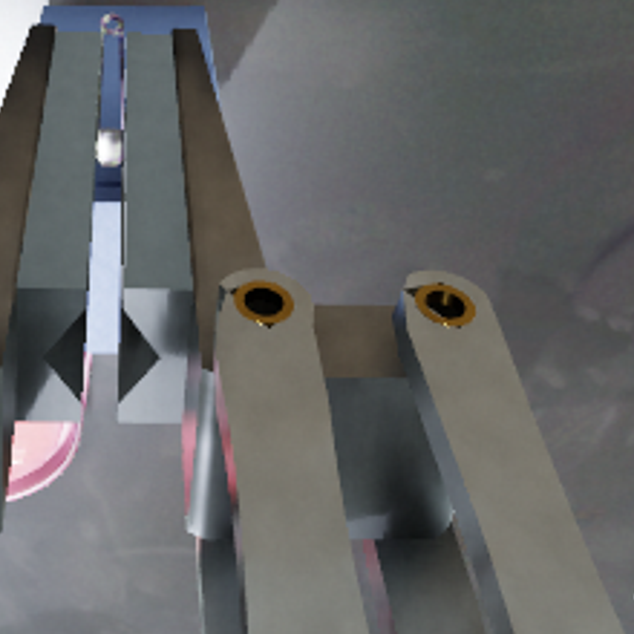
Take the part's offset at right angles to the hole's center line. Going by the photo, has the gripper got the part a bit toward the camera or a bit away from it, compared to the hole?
A bit away from the camera, 1.6 mm.
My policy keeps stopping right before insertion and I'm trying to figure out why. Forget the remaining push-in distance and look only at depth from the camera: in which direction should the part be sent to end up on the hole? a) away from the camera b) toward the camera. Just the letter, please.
b
